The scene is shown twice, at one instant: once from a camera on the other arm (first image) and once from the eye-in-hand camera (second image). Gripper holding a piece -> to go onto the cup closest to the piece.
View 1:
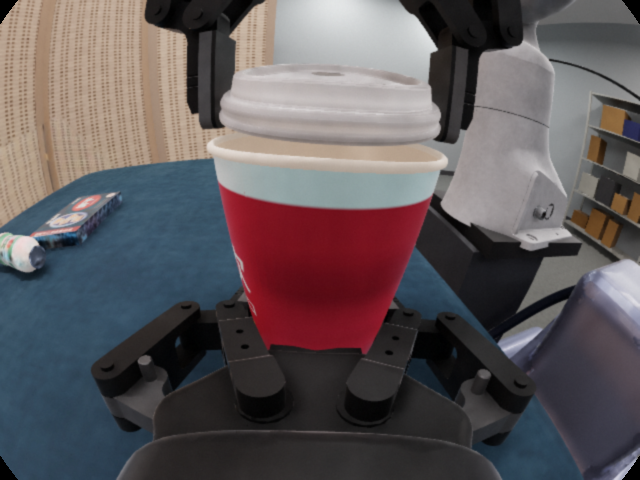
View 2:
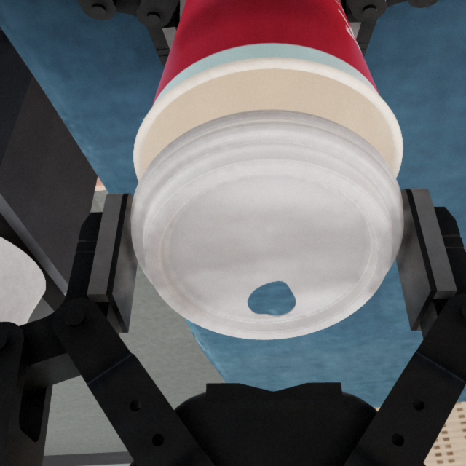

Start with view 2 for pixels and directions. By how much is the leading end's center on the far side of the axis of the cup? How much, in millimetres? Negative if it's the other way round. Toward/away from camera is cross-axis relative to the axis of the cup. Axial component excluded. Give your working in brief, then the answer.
View 2: leading end at (265,230), cup at (266,173)
View 1: leading end at (330,107), cup at (328,137)
Let g be the gap along the axis, d the offset away from view 2's camera, and s the offset to the right in view 2
s ≈ -1.1 mm
In view 2 it looks 17.5 mm out along the axis: 0.74 g + 0.67 d = 17.5
In view 1 it looks 12.0 mm out along the axis: 0.99 g + 0.11 d - 0.01 s = 12.0
Solving: g = 10.5 mm, d = 14.5 mm
Final answer: +14.5
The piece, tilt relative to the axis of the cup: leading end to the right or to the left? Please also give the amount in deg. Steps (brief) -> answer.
Leading end at (265,230)
10 mm back along its center line: (266,252)
If it were straight, that would be at (266,257)
The difference has a component of 0.4 px to the right
At about 3.38 px/mm, that's 0.4 / 3.38 = 0.1 mm
Its tail end leans asin(0.1 / 10) = 1° that way, so its leading end points to the left
Final answer: Left, 1°
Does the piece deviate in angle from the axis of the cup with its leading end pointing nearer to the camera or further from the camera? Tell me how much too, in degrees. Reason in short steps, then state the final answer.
If it were straight, the piece would be seen about 54° from end-on
It's seen about 41° from end-on
Its tail end leans 54 - 41 = 13° nearer to the camera, so its leading end points further from the camera
Final answer: Further, 13°
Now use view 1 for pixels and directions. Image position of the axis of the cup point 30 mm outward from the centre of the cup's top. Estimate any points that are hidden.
(333,51)
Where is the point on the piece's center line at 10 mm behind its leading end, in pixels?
(332,82)
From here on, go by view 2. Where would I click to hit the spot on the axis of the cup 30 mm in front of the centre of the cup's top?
(270,258)
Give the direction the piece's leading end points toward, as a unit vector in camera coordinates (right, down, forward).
[0.01, -0.65, 0.76]
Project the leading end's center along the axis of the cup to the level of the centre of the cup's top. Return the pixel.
(264,204)
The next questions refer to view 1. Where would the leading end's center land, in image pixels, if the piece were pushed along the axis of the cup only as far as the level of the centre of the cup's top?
(329,133)
